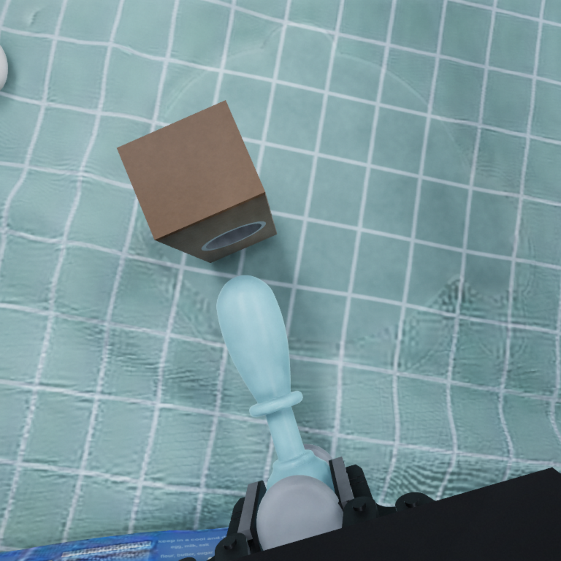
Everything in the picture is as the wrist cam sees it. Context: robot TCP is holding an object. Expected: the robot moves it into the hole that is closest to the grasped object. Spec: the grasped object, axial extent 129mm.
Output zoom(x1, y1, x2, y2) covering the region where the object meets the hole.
zoom(50, 210, 400, 560)
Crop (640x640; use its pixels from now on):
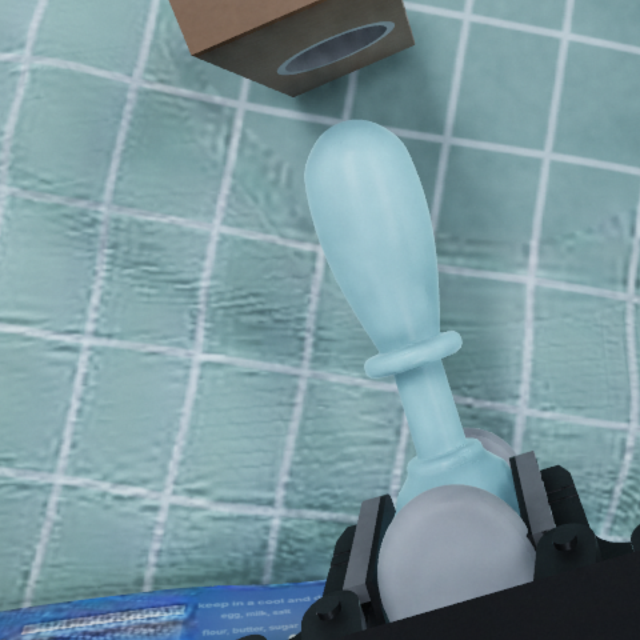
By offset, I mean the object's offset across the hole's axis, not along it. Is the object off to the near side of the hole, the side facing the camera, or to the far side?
near
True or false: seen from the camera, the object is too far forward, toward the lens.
True
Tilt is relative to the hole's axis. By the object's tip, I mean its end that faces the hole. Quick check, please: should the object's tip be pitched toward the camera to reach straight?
Yes
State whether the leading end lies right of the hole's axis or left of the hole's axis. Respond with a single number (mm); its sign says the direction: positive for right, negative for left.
-7
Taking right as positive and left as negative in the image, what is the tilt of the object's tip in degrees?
5.9°
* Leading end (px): (343,123)
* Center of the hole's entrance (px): (336,49)
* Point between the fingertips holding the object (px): (460,522)
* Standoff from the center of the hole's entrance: 23 mm
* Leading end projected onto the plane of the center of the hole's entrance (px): (313,51)
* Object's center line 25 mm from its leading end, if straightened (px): (377,203)
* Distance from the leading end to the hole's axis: 12 mm
